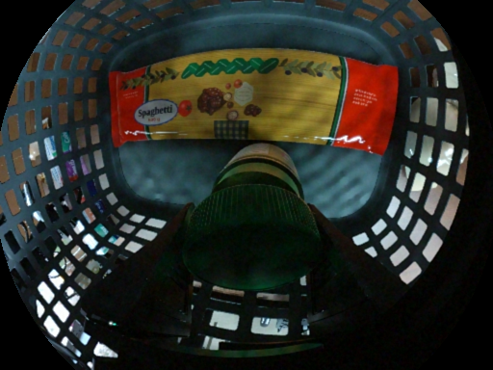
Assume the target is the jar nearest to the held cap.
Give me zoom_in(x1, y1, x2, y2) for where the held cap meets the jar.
zoom_in(130, 120, 330, 320)
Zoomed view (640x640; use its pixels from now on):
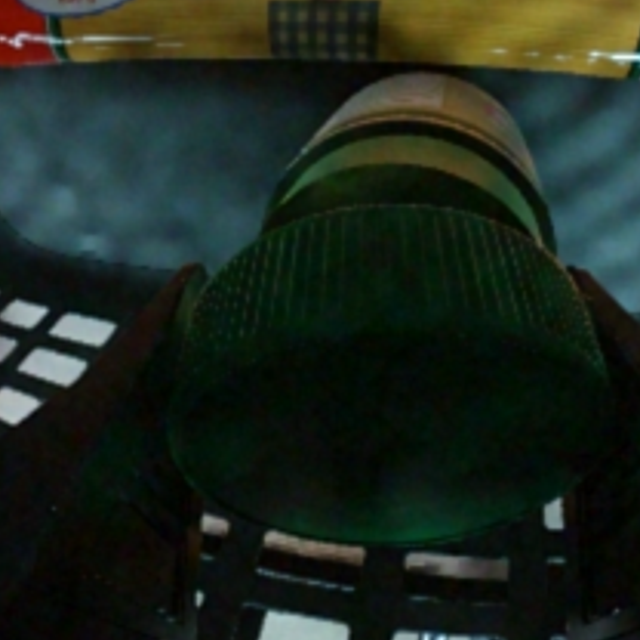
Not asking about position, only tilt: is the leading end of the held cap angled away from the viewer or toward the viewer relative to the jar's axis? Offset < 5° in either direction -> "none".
Toward
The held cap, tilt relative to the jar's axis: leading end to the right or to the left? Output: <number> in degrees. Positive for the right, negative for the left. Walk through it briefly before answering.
Leading end at (388, 368)
20 mm back along its center line: (393, 473)
If it were straight, that would be at (369, 456)
The difference has a component of 27.6 px to the right
At about 7.02 px/mm, that's 27.6 / 7.02 = 3.9 mm
Its back end leans asin(3.9 / 20) = 11° that way, so its leading end points to the left
Answer: -11
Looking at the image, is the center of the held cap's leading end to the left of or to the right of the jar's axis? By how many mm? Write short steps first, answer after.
Leading end at (388, 368), jar at (396, 314)
Gap along the axis ≈ 15.2 mm
Pushed straight on, it lands at (398, 318)
Its miss has a component of 3.1 px to the right
Scale that way ≈ 5.26 px/mm
Offset = 3.1 / 5.26 = 0.6 mm
Answer: Right, 0.6 mm
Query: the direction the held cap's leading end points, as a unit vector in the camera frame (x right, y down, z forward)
[-0.02, -0.57, 0.82]
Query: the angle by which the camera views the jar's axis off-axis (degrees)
35°
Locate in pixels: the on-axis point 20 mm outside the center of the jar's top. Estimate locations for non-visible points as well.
(381, 383)
